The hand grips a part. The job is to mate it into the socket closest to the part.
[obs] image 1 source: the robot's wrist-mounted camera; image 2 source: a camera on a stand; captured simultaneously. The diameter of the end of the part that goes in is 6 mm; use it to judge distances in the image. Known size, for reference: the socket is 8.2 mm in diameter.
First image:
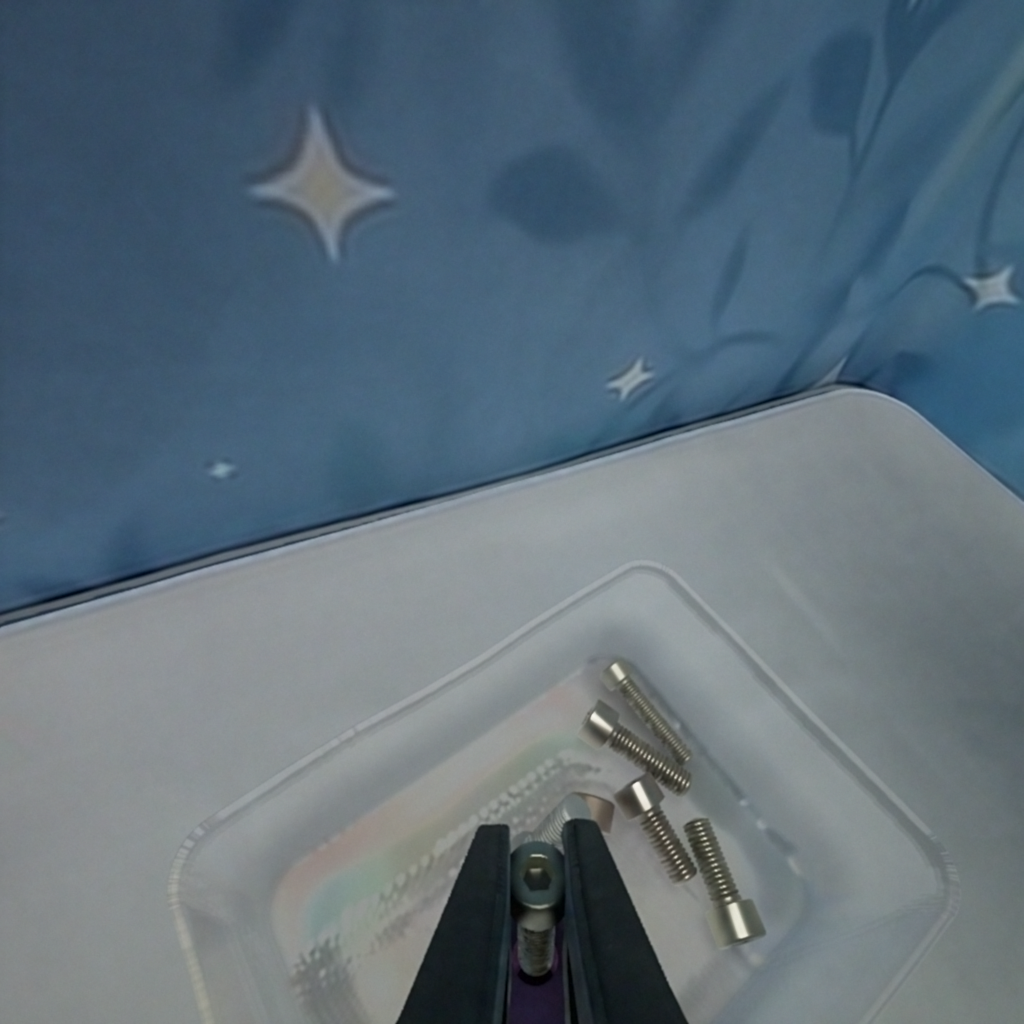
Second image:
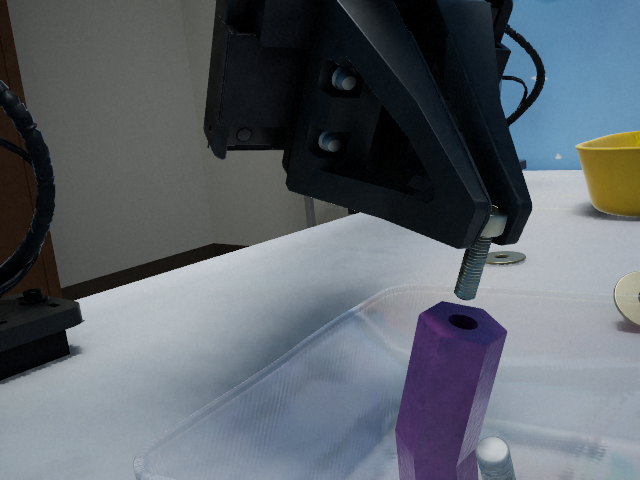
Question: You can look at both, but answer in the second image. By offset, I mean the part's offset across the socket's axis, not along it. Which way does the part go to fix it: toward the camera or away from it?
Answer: Toward the camera, 1 mm.

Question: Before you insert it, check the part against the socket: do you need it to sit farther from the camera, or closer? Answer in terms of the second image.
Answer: Closer

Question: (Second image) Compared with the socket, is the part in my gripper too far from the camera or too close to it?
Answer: It's too far from the camera.

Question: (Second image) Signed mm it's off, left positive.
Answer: 1 mm

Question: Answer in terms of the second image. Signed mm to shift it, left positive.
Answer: -1 mm

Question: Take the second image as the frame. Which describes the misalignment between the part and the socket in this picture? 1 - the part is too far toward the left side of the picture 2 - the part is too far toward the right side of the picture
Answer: 1

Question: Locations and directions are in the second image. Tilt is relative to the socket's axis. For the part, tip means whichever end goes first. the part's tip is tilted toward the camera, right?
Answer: no

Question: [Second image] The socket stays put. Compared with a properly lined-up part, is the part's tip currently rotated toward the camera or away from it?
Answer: The tip is rotated 4° away from the camera.

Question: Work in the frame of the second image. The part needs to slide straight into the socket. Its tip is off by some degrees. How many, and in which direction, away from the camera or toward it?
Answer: 4 degrees, away from the camera.

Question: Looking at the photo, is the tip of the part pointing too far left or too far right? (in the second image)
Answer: It's pointing too far left.
